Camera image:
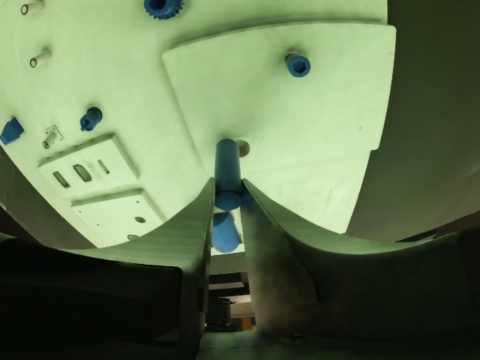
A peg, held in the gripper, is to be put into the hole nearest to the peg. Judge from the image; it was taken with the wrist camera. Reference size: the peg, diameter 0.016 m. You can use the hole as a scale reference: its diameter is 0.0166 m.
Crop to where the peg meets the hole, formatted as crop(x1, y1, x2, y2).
crop(180, 110, 290, 220)
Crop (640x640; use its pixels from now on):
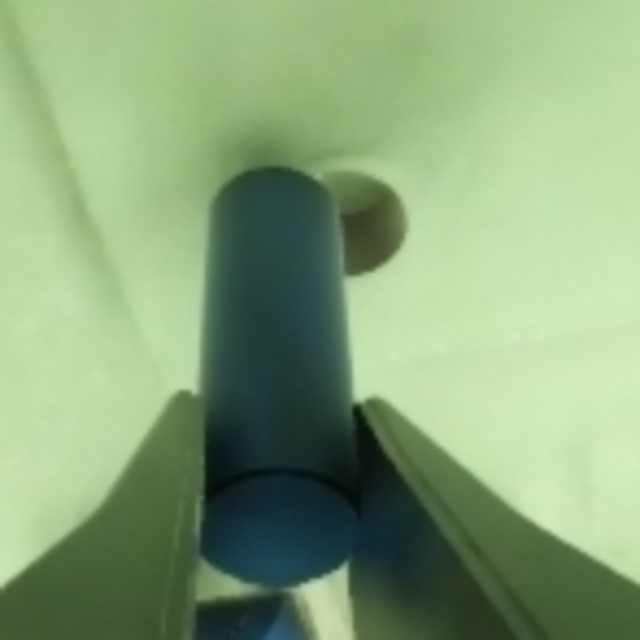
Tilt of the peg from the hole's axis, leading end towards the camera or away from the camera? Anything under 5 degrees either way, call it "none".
none
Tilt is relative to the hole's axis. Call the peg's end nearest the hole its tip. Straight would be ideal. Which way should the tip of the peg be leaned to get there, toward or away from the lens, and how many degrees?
Toward the lens, 3.0°
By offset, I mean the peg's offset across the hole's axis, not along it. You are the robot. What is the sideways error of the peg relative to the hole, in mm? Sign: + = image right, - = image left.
-8.3 mm
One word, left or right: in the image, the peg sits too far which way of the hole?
left
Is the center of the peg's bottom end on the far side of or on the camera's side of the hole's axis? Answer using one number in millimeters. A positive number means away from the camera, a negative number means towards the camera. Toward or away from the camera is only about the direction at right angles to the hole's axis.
-6.0
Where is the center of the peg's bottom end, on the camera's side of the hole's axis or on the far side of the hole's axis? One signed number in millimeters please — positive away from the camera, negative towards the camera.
-6.0
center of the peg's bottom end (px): [273, 221]
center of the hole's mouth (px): [341, 226]
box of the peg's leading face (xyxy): [207, 164, 339, 274]
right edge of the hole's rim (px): [407, 223]
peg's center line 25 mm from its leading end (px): [275, 355]
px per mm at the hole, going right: 7.9
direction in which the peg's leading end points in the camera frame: [-0.05, -0.67, 0.74]
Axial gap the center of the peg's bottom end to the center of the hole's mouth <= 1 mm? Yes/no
no
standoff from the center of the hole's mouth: 6.2 mm
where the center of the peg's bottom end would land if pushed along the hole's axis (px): [273, 191]
